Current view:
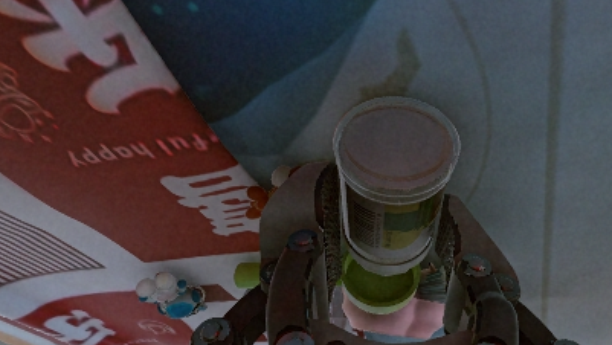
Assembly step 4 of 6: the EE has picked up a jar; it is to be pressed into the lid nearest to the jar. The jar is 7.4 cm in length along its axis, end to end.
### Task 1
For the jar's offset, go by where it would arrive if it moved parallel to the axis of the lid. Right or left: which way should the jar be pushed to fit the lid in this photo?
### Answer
It should be pushed to the left.
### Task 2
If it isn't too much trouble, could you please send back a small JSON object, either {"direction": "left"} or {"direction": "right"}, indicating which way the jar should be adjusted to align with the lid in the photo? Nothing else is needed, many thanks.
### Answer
{"direction": "left"}
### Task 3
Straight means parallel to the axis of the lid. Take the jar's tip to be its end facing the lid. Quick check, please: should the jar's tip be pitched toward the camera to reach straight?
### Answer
Yes
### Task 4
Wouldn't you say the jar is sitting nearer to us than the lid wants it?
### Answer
No
